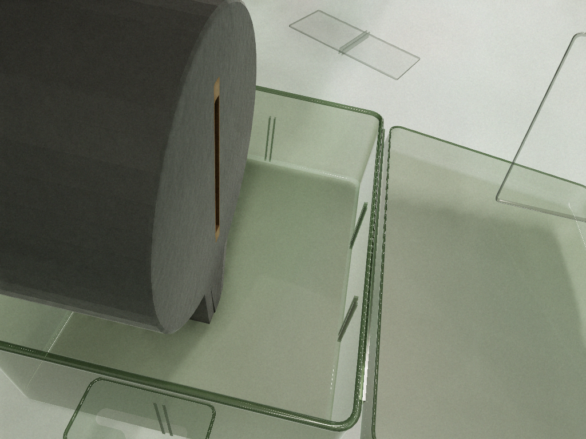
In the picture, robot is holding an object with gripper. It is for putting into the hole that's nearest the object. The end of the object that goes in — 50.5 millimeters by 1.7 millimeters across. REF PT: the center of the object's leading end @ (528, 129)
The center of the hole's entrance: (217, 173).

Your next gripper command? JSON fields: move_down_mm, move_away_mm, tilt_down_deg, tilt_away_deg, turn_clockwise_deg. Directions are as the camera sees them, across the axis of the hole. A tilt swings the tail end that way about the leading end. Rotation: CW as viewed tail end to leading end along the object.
{"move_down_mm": 30.4, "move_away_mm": 11.0, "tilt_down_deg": 0, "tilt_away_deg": 11, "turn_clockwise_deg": -1}
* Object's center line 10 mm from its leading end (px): (570, 137)
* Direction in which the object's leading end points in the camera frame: [-0.94, -0.25, 0.22]
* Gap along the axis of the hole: 80.5 mm
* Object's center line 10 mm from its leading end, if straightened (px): (566, 137)
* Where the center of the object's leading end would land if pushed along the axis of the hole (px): (228, 64)
